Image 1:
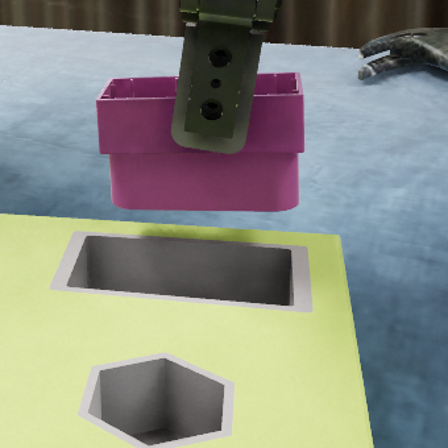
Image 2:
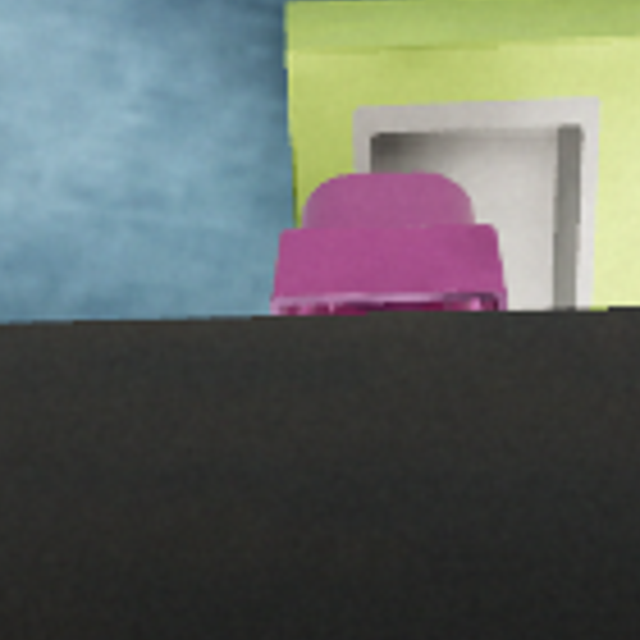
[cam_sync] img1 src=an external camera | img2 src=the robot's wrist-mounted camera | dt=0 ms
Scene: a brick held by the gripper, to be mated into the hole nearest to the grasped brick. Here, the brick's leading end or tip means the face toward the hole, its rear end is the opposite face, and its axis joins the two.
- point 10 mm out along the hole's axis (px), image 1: [180, 239]
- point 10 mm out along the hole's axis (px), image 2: [483, 330]
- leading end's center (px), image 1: [203, 196]
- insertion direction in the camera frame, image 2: [-0.09, -0.36, 0.93]
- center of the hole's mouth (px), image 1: [180, 267]
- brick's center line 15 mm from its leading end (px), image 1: [201, 153]
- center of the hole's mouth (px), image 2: [475, 301]
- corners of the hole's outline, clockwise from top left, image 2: [369, 133], [584, 124], [570, 450], [377, 463]
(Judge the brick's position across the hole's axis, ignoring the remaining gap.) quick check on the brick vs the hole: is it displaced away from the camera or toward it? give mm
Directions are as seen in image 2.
toward the camera, 9.0 mm
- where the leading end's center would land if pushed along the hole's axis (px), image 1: [203, 245]
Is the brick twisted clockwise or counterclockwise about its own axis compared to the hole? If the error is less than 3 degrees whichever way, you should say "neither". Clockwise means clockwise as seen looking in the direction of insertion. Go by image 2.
neither
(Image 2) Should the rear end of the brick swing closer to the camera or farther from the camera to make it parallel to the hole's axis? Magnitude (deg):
closer, 1.9 degrees
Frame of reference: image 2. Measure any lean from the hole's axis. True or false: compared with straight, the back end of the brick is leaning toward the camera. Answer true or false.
false
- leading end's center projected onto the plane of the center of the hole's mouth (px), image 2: [383, 276]
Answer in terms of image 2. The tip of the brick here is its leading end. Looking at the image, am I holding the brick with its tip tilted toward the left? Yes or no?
No
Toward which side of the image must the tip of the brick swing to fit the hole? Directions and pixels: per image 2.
Left
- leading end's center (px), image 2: [391, 329]
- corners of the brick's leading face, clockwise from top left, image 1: [119, 182], [297, 182], [300, 212], [108, 209]
